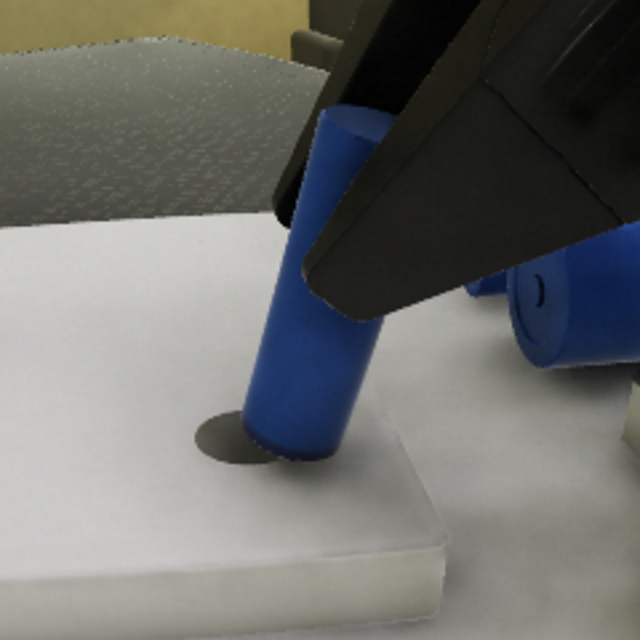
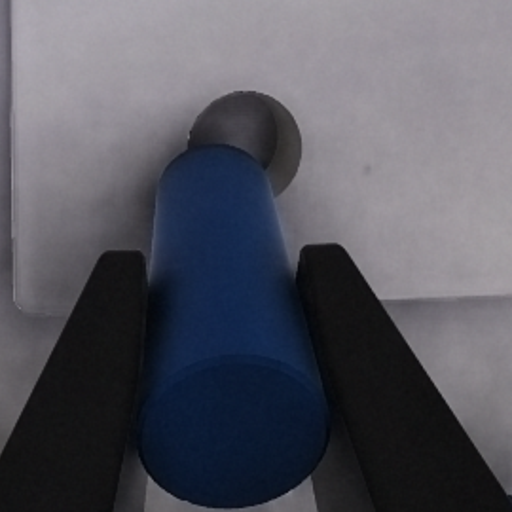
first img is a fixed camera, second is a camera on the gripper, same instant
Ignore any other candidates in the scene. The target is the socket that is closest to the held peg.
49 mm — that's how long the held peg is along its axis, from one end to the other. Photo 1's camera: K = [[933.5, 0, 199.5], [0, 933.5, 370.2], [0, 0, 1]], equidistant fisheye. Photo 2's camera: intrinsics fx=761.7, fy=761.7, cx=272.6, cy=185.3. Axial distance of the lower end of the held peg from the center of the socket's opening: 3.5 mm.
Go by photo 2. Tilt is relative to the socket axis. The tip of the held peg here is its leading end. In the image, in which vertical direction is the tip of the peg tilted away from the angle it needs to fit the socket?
Up

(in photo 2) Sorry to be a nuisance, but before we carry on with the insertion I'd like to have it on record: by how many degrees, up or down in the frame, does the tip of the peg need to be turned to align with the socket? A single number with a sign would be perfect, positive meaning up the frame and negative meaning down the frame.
-12°

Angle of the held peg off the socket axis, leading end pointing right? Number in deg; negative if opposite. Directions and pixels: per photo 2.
8

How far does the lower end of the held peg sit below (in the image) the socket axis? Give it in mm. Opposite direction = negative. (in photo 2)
5.7

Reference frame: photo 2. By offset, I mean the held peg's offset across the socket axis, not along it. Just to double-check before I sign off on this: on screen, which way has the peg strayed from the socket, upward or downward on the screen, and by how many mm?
Downward, 5.7 mm

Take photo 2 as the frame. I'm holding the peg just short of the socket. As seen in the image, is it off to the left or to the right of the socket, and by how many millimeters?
To the left, 5.3 mm

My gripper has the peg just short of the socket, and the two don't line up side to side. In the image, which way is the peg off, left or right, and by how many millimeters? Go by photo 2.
Left, 5.3 mm
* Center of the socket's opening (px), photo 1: (248,435)
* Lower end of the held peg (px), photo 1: (291,429)
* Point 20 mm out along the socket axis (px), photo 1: (247,319)
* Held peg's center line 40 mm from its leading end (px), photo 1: (363,188)
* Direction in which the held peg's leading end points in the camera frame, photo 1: [-0.19, 0.82, 0.54]
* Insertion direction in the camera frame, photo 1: [0.03, 0.89, 0.45]
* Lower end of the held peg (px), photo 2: (214,195)
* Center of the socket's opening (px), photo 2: (245,150)
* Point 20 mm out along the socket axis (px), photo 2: (282,174)
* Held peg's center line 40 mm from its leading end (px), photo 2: (229,372)
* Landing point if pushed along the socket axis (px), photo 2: (210,190)
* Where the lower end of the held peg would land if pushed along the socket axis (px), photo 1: (290,449)

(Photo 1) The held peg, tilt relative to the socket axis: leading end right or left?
Left

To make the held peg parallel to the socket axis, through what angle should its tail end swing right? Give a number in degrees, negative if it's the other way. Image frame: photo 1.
-13
